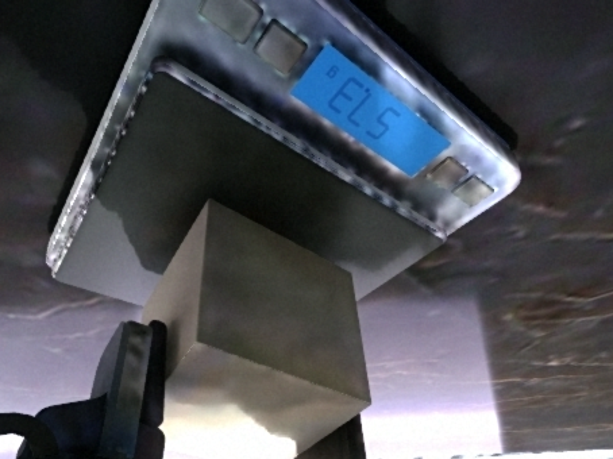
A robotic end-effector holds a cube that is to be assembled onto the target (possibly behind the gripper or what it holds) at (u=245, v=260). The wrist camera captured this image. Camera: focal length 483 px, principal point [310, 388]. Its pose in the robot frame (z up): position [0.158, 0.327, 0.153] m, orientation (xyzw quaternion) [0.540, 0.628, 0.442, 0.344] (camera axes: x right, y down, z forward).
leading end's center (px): [245, 290]
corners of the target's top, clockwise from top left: [153, 57], [453, 241], [285, 350], [49, 279]
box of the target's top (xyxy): [49, 57, 453, 350]
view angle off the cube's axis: 44.8°
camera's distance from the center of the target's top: 17.0 cm
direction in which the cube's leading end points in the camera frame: [-0.06, -0.83, 0.55]
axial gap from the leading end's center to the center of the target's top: 12 mm
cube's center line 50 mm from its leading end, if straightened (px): [244, 437]

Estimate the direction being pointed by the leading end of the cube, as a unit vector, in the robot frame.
[0.20, 0.02, -0.98]

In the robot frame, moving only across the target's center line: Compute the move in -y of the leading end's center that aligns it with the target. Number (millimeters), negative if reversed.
0

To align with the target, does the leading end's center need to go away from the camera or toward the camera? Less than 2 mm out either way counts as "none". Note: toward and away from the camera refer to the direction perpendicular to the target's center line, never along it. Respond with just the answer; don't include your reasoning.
none

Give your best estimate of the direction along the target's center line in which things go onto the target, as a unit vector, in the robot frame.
[0.00, 0.00, -1.00]

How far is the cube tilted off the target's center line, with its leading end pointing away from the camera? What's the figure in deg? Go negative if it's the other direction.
11.8

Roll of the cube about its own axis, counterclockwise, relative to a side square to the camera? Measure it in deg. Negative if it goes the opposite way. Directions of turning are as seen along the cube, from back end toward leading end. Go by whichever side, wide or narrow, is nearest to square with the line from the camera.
-28.5
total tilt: 11.8°
